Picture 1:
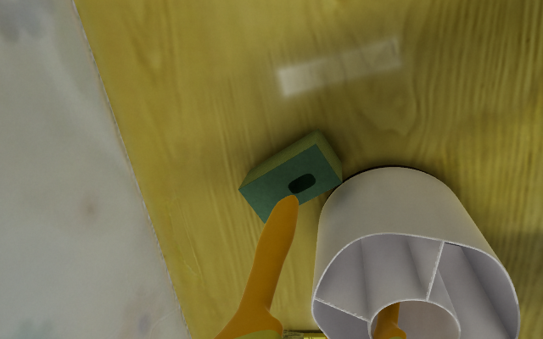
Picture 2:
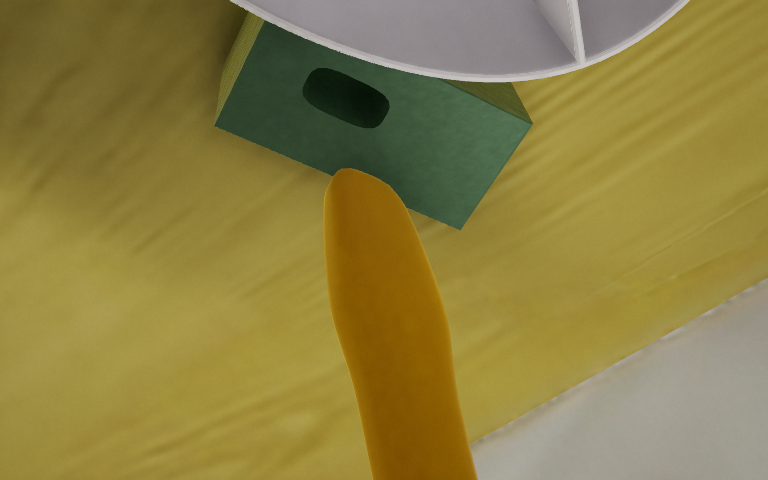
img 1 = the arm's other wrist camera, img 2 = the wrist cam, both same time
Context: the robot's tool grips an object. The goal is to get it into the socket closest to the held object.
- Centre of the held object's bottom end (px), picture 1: [288, 199]
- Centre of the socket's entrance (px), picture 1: [301, 183]
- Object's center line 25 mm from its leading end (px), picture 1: [282, 219]
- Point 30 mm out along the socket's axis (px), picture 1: [297, 202]
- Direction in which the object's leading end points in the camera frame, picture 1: [0.20, -0.42, 0.89]
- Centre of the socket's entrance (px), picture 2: [346, 98]
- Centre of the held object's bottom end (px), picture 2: [360, 180]
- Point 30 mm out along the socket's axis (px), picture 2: [354, 155]
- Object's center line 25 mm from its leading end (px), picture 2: [374, 243]
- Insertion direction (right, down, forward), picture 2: [-0.09, -0.55, 0.83]
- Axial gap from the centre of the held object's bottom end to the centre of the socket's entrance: 29.7 mm
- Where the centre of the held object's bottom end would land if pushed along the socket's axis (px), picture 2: [352, 122]
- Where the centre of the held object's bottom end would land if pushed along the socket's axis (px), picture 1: [293, 181]
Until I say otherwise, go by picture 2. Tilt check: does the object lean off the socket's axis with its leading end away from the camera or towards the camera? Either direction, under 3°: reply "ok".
ok
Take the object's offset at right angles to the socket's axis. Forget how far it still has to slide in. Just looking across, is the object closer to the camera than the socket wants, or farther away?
farther away
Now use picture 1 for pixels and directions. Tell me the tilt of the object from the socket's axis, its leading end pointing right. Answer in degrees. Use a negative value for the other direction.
1.1
